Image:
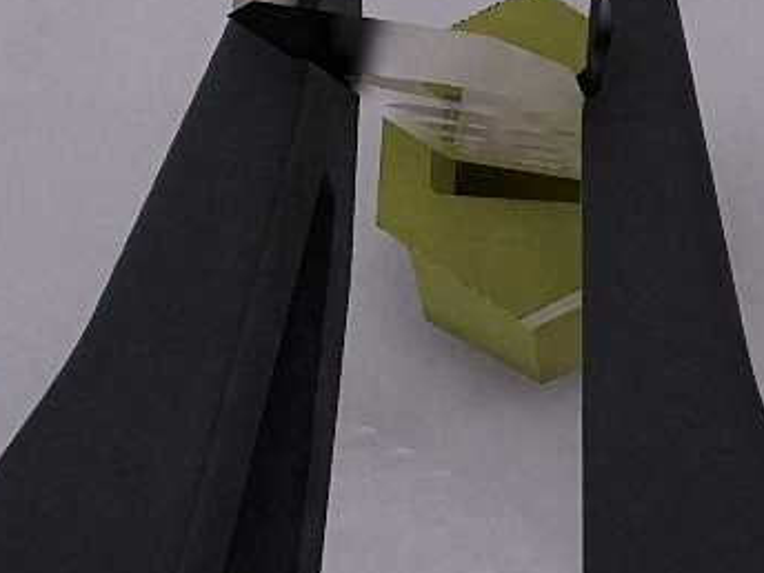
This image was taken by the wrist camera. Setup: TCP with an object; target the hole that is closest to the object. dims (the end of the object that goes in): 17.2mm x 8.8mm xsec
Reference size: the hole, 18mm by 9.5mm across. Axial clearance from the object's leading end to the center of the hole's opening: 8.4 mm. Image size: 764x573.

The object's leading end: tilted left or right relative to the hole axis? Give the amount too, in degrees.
0.5° right

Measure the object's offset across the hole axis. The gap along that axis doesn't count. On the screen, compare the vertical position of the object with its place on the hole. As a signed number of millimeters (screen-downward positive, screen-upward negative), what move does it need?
+0.9 mm

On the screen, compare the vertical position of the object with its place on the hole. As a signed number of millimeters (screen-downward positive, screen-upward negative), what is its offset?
-0.9 mm

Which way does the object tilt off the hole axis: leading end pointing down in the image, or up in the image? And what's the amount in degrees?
0.6° up

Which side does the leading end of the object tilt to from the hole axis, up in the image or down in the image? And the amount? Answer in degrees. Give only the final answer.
0.6° up

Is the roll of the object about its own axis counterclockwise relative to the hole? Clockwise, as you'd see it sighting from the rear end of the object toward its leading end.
No

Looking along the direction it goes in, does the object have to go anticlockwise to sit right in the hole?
Yes

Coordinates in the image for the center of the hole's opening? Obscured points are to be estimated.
(526, 149)

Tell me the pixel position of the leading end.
(543, 130)

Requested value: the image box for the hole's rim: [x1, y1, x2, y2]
[428, 93, 624, 206]

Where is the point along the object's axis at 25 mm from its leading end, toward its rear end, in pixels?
(528, 99)

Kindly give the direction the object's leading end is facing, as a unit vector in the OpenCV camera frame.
[0.14, 0.18, 0.97]

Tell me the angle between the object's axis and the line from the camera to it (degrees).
6.3

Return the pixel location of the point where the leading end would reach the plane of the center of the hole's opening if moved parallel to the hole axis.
(547, 139)

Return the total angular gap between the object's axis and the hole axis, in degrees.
0.8
